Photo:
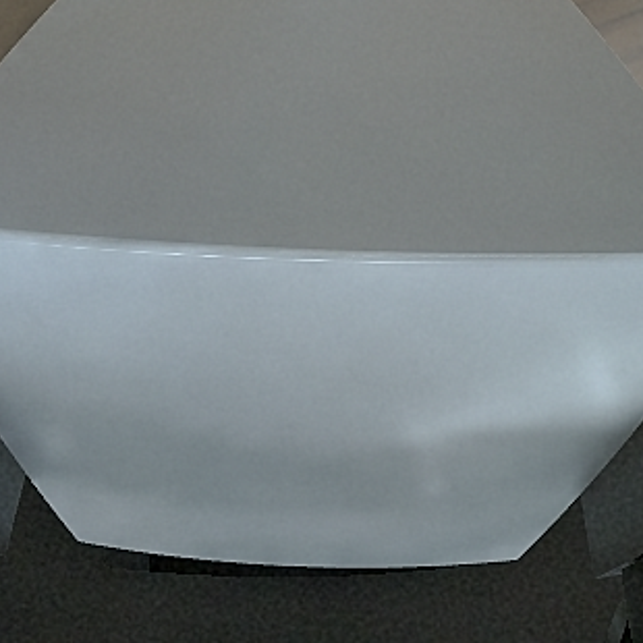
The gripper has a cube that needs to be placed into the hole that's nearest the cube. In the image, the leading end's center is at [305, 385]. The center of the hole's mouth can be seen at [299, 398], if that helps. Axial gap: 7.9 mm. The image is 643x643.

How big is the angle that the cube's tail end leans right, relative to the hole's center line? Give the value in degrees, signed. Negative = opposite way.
1

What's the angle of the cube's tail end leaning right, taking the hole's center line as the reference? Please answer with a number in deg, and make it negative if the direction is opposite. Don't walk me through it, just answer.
1

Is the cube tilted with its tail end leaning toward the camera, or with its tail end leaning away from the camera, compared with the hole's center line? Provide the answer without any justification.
Away

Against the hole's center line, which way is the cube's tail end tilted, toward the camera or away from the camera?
Away

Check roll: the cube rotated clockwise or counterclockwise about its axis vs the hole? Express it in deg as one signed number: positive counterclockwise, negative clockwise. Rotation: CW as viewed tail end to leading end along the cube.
-3

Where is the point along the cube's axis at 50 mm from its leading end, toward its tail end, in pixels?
[318, 149]

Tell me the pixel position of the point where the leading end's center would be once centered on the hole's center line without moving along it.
[299, 382]

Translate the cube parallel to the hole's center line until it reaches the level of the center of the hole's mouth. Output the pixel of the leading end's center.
[305, 400]

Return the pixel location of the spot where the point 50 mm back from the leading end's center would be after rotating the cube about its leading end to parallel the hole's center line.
[309, 210]
